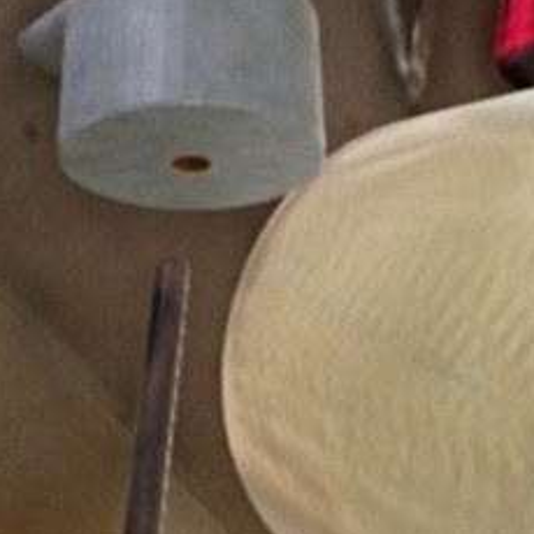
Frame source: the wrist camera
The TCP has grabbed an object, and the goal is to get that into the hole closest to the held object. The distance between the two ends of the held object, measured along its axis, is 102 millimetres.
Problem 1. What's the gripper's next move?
Swing the object's back end 5° to the right and 14° nearer to the camera, pivoting on its leading end. Shift the object 2 mm to the right and 2 mm further from the camera. Then slide it straight in.
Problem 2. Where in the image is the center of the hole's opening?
(190, 164)
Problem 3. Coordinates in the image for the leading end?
(173, 254)
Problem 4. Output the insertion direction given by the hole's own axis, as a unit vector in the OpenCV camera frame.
[0.01, -0.95, 0.30]
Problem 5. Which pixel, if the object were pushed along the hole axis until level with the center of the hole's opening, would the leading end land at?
(174, 159)
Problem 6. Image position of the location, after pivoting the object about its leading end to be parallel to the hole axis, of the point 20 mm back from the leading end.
(171, 389)
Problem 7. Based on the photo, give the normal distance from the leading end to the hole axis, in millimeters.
3
